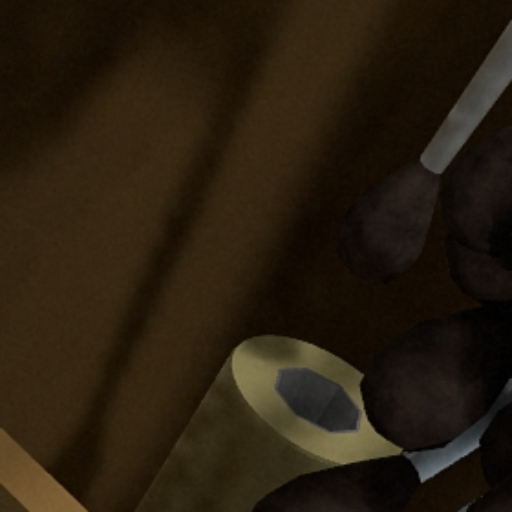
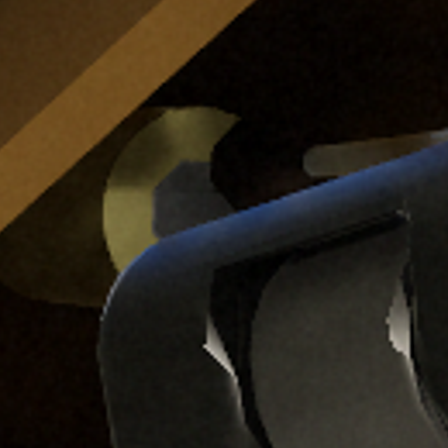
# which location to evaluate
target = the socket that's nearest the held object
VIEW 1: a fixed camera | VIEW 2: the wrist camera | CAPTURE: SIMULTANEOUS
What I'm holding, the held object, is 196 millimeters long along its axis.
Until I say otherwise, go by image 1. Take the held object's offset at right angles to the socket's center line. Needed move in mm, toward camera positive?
5 mm
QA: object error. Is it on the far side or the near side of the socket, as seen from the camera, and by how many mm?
Far side, 5 mm
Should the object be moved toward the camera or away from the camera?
toward the camera
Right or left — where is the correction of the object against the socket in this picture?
Right
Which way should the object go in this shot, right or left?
It should go right.
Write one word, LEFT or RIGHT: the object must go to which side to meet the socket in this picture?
RIGHT
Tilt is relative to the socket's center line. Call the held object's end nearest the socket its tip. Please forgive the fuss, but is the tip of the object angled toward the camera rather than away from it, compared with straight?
Yes
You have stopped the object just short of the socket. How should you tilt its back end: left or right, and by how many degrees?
Left, 3°
